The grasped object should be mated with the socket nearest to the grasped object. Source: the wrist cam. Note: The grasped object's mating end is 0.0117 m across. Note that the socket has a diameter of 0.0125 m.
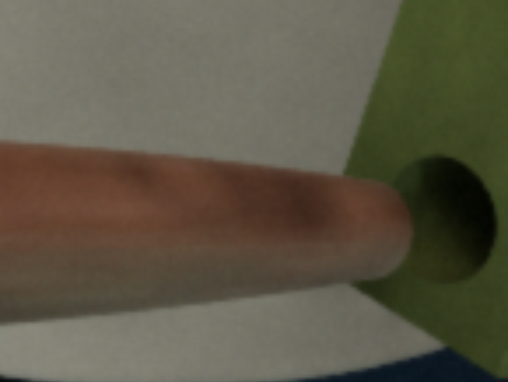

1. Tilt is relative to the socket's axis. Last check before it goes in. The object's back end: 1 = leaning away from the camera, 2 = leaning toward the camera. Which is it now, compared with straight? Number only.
2
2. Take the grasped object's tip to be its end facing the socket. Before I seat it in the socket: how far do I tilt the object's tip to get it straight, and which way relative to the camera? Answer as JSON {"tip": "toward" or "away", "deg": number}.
{"tip": "toward", "deg": 4}
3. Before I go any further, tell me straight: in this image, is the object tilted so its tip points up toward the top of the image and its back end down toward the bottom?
No
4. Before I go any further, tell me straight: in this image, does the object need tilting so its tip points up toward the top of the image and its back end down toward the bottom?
Yes
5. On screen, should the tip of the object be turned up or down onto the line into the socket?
up
